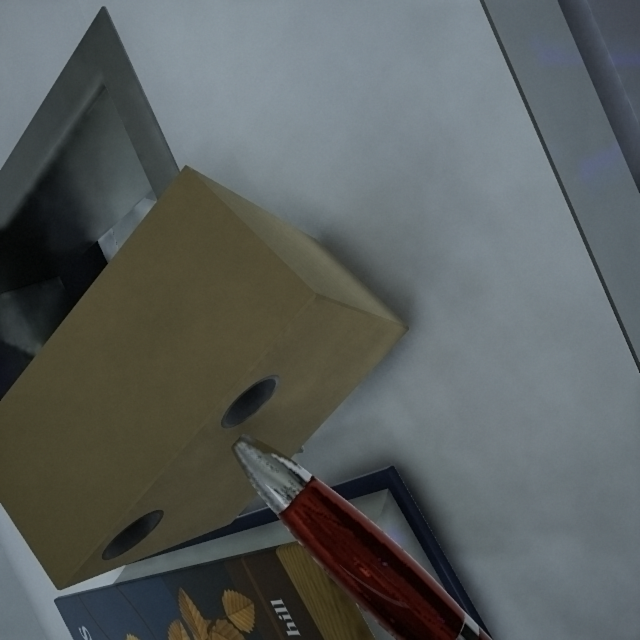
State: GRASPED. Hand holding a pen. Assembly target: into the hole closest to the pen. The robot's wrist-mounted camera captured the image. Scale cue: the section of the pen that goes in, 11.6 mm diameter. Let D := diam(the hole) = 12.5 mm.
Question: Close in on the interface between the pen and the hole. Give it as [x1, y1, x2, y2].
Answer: [80, 260, 460, 640]
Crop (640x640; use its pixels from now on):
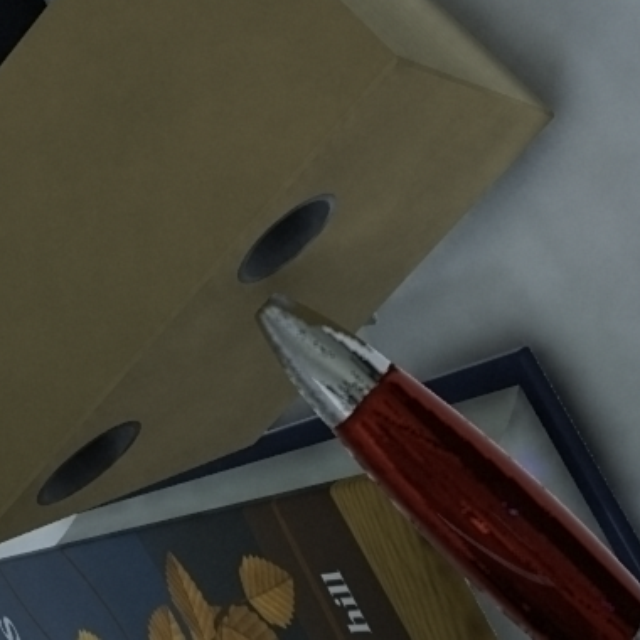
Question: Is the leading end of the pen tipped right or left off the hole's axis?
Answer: Left
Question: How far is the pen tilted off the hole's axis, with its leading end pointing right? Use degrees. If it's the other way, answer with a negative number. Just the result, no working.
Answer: -5.6
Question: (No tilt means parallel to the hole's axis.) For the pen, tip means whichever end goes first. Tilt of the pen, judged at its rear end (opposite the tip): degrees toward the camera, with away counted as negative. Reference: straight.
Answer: -16.0°
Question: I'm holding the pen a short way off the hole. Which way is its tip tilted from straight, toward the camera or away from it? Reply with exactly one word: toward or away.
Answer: toward
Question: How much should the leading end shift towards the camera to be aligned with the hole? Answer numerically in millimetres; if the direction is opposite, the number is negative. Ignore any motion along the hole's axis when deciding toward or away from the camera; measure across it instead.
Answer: 0.7
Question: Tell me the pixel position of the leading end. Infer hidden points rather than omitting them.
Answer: (264, 303)
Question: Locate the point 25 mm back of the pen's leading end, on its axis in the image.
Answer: (425, 456)
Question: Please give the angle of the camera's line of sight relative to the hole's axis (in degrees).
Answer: 71.5
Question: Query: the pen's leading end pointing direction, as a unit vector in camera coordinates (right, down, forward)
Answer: [-0.73, -0.68, 0.05]
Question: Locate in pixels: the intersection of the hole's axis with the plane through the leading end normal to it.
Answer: (308, 262)
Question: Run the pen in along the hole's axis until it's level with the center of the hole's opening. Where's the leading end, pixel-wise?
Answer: (244, 280)
